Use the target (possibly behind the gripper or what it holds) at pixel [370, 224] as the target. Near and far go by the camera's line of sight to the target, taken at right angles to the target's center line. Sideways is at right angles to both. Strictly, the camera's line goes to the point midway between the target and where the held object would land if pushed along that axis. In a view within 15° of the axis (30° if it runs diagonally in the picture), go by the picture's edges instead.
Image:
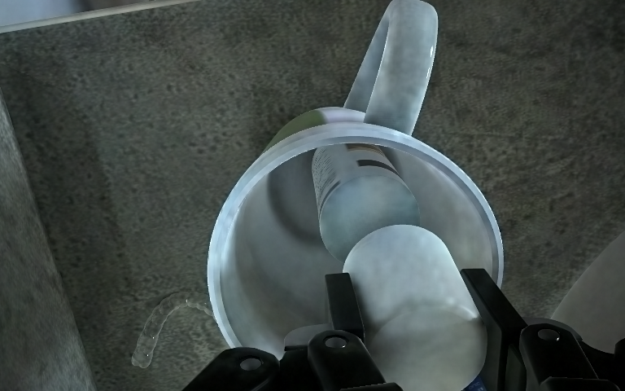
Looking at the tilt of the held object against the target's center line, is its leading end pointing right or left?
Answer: Right
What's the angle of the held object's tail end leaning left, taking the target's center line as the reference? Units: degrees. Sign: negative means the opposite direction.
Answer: 2.4
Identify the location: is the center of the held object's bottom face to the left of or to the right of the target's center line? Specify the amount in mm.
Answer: Right, 2.3 mm
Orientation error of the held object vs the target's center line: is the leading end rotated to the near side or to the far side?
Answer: Near side
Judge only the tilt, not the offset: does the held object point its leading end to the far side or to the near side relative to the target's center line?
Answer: Near side
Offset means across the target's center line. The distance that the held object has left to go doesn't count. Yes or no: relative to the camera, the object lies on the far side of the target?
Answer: Yes
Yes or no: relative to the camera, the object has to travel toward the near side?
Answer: Yes
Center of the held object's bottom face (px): (397, 273)
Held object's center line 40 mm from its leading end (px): (423, 356)
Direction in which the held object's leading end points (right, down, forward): [-0.03, -0.39, 0.92]
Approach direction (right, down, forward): [-0.03, -0.30, 0.95]
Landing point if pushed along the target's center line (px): (387, 249)
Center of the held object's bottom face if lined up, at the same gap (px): (378, 245)
